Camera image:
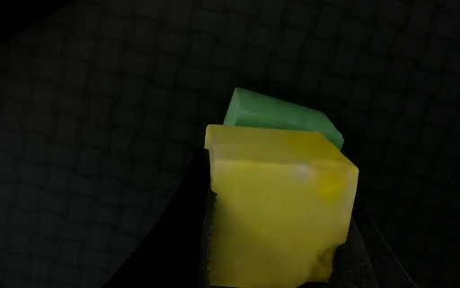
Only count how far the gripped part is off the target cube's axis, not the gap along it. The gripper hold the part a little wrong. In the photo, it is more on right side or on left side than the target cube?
Left side
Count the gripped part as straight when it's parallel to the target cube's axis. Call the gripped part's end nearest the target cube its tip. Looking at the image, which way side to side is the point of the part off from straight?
Left
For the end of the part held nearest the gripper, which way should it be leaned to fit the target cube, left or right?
left
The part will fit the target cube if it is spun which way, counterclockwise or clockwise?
clockwise
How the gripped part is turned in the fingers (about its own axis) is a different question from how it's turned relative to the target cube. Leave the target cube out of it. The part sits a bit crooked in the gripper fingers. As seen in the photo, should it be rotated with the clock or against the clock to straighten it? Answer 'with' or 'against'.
with
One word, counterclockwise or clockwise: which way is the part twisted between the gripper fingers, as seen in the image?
counterclockwise
